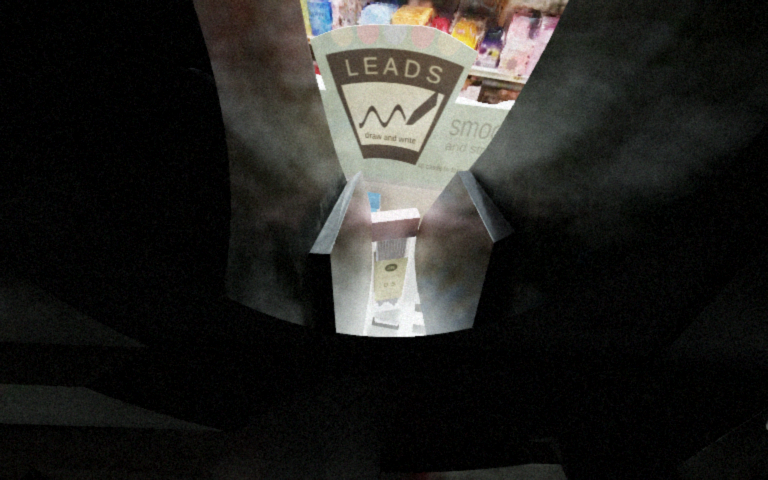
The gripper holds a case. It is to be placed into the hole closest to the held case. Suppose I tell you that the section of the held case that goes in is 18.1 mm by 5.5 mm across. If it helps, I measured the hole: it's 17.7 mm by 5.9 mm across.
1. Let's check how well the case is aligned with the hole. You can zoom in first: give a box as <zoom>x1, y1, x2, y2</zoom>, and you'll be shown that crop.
<zoom>320, 220, 430, 330</zoom>
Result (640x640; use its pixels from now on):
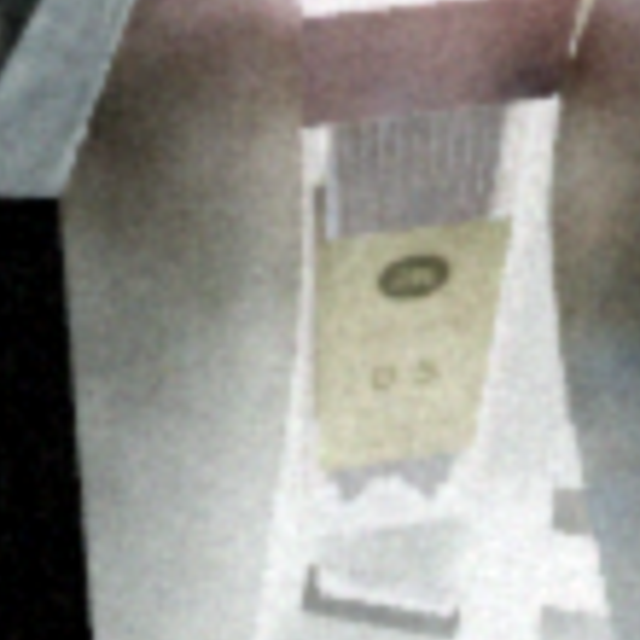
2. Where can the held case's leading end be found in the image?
(384, 503)
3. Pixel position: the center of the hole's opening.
(381, 601)
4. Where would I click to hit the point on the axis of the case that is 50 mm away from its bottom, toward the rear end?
(410, 198)
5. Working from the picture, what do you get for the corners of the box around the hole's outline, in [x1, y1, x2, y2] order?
[300, 565, 462, 638]
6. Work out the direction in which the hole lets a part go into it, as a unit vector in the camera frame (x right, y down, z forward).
[-0.02, 0.58, 0.81]
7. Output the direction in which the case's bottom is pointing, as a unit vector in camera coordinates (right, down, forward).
[-0.03, 0.63, 0.78]
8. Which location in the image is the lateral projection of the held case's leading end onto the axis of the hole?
(388, 505)
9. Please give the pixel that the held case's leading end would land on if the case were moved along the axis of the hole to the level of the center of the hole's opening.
(378, 599)
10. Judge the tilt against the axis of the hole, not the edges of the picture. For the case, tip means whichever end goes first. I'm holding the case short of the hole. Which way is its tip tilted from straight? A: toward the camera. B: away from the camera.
A
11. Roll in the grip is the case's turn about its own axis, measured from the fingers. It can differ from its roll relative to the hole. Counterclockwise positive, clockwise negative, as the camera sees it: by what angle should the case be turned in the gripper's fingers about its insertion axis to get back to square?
-12°
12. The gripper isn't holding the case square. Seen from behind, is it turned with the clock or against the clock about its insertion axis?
It's turned against the clock.
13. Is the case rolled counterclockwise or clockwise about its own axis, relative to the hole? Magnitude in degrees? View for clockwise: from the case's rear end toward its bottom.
counterclockwise, 20°
